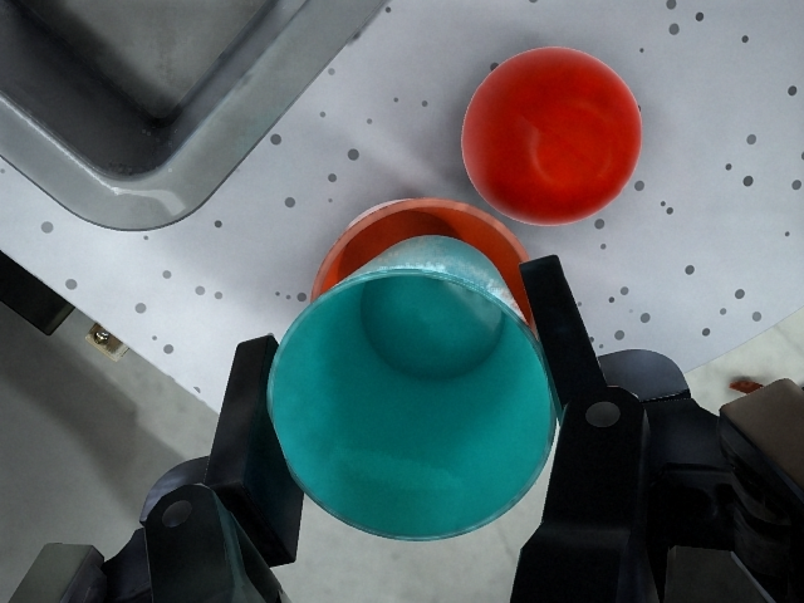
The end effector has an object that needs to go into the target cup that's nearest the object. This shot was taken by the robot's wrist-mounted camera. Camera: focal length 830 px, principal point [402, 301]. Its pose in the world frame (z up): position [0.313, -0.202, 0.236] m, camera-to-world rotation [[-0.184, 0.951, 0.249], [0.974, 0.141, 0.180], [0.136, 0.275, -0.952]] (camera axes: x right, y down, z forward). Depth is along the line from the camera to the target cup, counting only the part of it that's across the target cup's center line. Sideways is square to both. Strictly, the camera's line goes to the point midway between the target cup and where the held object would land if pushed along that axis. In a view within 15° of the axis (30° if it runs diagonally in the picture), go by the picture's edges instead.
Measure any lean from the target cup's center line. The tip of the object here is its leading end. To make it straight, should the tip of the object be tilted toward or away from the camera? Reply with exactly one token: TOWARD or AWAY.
TOWARD

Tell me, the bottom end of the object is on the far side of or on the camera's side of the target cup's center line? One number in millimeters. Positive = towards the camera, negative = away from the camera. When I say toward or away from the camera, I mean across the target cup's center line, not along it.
2

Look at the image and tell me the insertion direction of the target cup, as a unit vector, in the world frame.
[0.00, 0.00, -1.00]

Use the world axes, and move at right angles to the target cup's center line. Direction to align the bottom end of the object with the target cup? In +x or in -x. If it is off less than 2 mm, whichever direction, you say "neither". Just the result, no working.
+x

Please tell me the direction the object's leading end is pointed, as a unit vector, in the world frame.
[-0.01, 0.23, -0.97]

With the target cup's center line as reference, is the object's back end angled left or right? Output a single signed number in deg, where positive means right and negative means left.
-11

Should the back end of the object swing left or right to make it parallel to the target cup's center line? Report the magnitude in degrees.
11 degrees right

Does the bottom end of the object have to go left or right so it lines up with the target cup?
left
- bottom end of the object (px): [432, 309]
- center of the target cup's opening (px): [427, 315]
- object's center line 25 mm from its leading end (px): [426, 339]
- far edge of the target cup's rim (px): [477, 400]
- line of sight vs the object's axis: 15 degrees
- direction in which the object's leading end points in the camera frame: [0.09, -0.25, 0.96]
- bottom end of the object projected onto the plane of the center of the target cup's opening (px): [430, 304]
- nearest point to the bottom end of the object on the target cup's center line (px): [430, 319]
